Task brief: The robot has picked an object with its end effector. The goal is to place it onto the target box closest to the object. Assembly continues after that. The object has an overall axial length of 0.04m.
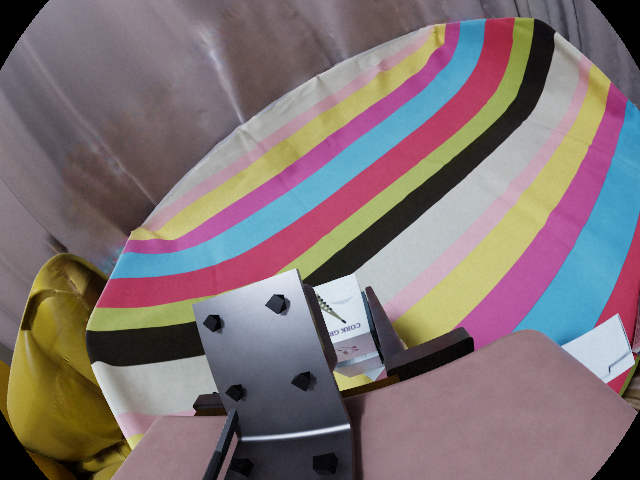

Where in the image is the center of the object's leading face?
[347, 332]
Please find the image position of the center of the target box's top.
[350, 334]
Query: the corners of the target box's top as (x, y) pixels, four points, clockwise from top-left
[321, 317], [368, 298], [384, 353], [330, 370]
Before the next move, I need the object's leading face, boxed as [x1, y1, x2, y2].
[317, 300, 381, 365]
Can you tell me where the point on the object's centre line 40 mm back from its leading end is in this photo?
[330, 309]
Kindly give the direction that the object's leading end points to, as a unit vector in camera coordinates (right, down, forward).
[0.33, 0.63, 0.70]
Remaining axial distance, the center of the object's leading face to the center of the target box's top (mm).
5.2 mm
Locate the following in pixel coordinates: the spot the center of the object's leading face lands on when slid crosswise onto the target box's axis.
[347, 331]
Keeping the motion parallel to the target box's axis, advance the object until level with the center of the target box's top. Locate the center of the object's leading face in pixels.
[350, 335]
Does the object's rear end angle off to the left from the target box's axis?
no
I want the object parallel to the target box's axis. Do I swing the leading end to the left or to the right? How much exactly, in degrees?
right, 9°
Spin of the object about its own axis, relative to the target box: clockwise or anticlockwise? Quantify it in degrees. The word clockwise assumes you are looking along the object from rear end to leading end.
anticlockwise, 1°
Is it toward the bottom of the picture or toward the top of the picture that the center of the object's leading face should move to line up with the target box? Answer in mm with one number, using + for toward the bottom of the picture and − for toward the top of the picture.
-0.6
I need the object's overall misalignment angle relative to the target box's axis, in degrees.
9°
